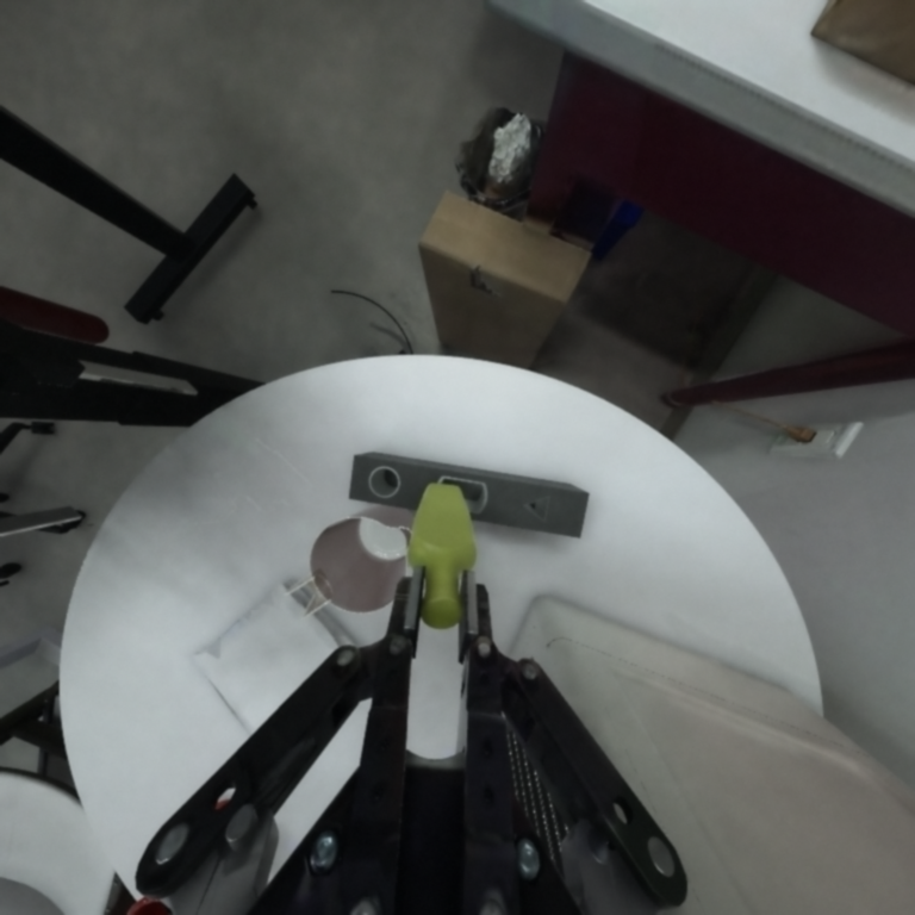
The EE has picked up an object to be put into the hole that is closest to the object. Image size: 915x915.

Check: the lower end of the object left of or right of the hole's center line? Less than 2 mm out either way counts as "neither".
Left

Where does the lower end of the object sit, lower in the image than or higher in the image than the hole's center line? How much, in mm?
1 mm higher

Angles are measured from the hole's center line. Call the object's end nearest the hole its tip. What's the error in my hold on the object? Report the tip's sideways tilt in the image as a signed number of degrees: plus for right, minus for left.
-5°

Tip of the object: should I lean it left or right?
Right.

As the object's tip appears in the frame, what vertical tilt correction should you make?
Tip tilted down

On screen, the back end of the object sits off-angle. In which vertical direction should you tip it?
Up
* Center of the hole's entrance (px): (461, 494)
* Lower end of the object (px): (443, 495)
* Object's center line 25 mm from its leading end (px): (443, 510)
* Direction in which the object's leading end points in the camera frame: [-0.04, -0.36, 0.93]
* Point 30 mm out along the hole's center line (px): (459, 503)
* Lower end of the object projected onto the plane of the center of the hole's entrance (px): (443, 494)
